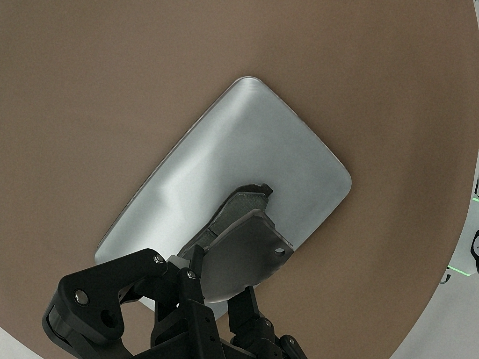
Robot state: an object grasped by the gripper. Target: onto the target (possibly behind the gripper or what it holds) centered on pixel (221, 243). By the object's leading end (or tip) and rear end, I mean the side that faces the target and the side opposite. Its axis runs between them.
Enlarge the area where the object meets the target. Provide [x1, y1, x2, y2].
[140, 159, 340, 359]
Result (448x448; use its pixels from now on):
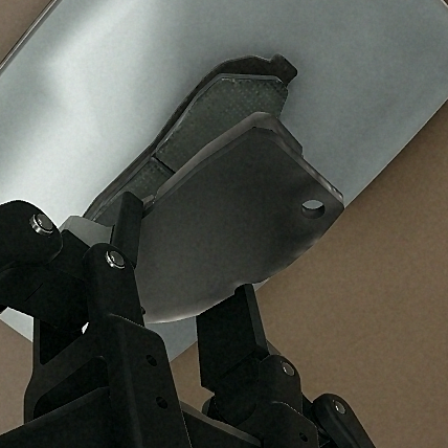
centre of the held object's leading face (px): x=183, y=209
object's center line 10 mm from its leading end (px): x=176, y=231
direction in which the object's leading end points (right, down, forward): [0.14, -0.37, 0.92]
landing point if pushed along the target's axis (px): x=183, y=177
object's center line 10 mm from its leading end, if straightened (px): x=183, y=225
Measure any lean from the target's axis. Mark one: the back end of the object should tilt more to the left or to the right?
right
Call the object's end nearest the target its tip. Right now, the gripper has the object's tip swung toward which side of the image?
Right
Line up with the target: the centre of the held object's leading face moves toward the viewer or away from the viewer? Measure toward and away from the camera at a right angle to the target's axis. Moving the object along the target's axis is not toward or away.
away
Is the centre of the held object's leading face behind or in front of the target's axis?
in front
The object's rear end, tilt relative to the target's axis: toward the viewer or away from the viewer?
away
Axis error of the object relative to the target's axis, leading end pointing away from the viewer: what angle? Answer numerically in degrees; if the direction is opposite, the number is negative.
-14
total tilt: 18°
